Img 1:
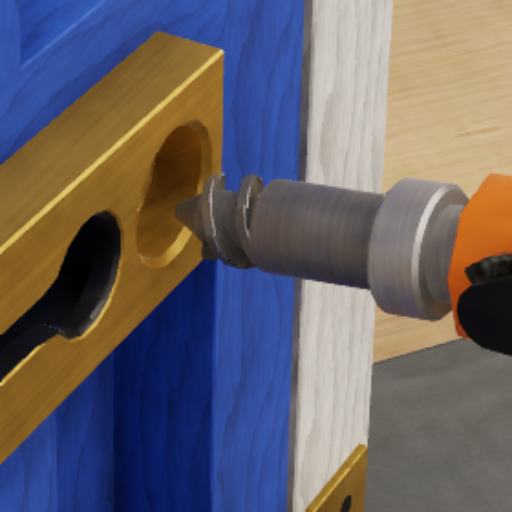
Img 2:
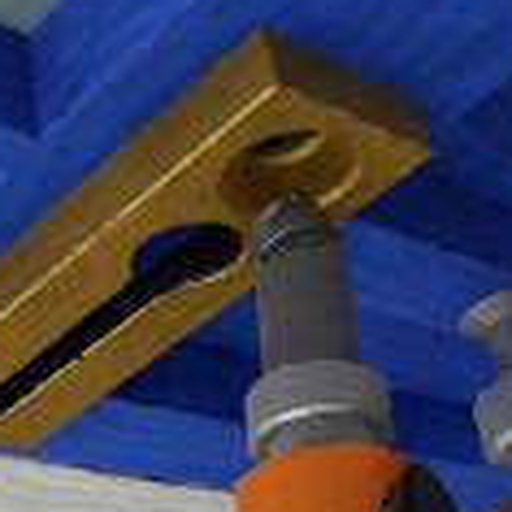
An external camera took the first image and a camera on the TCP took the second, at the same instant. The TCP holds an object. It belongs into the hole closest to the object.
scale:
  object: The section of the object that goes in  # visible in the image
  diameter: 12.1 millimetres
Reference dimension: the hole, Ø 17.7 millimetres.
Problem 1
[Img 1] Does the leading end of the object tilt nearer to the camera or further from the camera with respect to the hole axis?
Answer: further

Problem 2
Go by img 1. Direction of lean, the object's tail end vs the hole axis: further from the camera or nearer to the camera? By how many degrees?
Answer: nearer, 7 degrees

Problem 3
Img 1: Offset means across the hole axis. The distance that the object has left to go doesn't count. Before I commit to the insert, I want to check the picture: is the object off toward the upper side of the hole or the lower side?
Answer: It's off toward the lower side in the picture.
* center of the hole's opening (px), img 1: [172, 193]
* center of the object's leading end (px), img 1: [177, 210]
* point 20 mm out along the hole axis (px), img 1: [312, 236]
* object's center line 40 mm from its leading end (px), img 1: [460, 255]
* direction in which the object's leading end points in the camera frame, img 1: [-0.92, -0.13, 0.38]
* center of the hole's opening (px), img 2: [290, 174]
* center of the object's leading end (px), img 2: [294, 191]
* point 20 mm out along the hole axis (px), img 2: [326, 304]
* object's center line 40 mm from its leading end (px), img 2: [324, 460]
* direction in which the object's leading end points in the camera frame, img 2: [-0.12, -0.72, 0.69]
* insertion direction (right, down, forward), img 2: [-0.25, -0.77, 0.59]
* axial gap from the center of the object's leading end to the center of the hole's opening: 1.5 mm
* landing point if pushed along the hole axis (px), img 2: [291, 181]
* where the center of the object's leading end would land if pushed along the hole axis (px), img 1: [167, 207]
